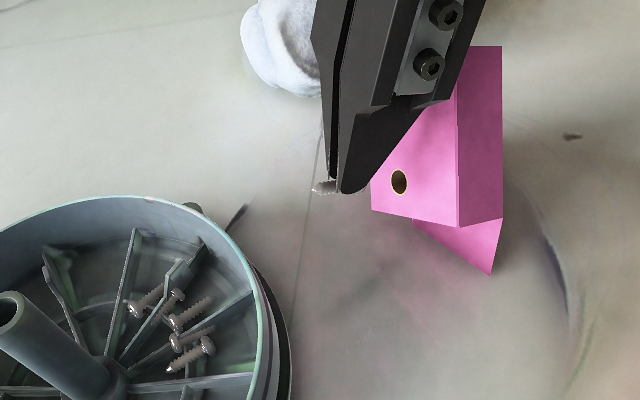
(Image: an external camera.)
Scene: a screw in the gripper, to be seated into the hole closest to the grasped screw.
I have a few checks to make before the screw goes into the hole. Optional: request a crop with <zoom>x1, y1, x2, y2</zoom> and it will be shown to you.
<zoom>230, 90, 420, 280</zoom>
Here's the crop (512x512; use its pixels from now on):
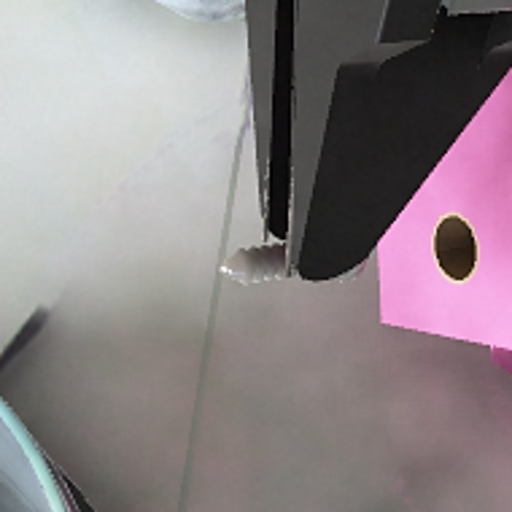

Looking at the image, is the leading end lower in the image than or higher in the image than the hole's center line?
Higher

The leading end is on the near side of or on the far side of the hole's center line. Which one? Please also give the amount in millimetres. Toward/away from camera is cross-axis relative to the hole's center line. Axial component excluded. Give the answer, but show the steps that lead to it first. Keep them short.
Leading end at [356, 249], hole at [455, 248]
Gap along the axis ≈ 15.7 mm
Pushed straight in, it lands at [479, 230]
Its miss has a component of 26.6 px to the near side
Scale that way ≈ 6.21 px/mm
Offset = 26.6 / 6.21 = 4.3 mm
Answer: 4.3 mm to the near side

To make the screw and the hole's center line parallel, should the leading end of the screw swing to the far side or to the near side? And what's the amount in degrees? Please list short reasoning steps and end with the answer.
If it were straight, the screw would be seen about 55° from end-on
It's seen about 55° from end-on
Its tail end leans 55 - 55 = 0°
Answer: 0 degrees
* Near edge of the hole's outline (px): [476, 245]
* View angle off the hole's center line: 51 degrees
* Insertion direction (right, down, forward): [0.85, -0.14, 0.51]
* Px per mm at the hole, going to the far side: 6.1
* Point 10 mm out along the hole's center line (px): [379, 260]
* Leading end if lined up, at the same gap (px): [333, 267]
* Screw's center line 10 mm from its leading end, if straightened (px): [270, 262]
